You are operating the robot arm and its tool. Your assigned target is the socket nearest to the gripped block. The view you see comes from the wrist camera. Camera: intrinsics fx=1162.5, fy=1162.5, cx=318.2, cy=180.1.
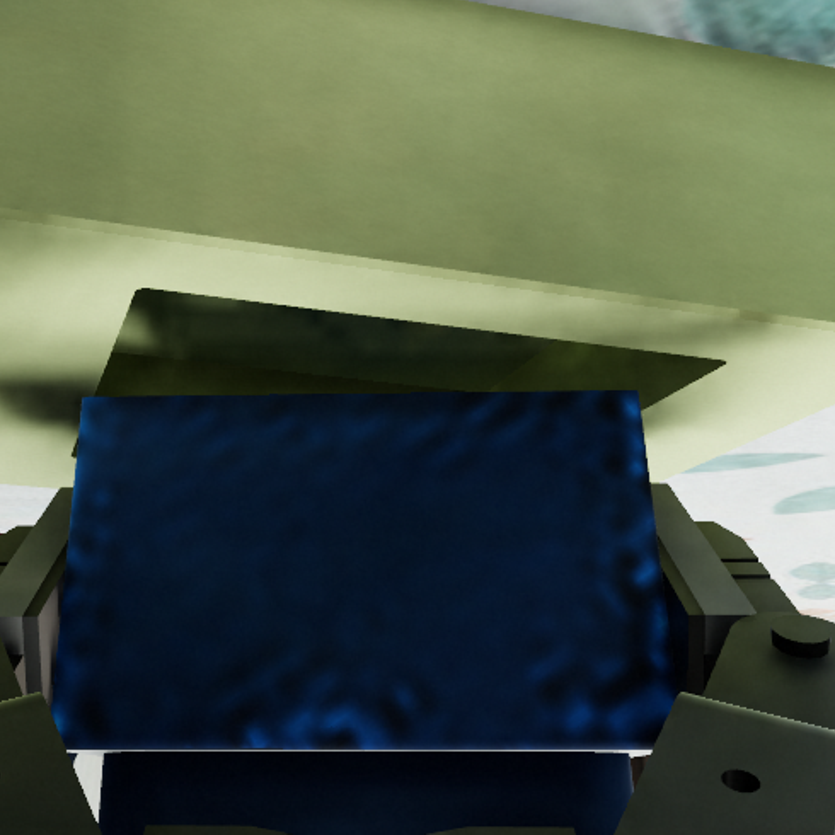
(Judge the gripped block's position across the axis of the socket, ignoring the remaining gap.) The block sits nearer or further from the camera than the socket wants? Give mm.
Further, 16.5 mm.
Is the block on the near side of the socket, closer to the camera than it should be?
No
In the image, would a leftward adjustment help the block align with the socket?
Yes
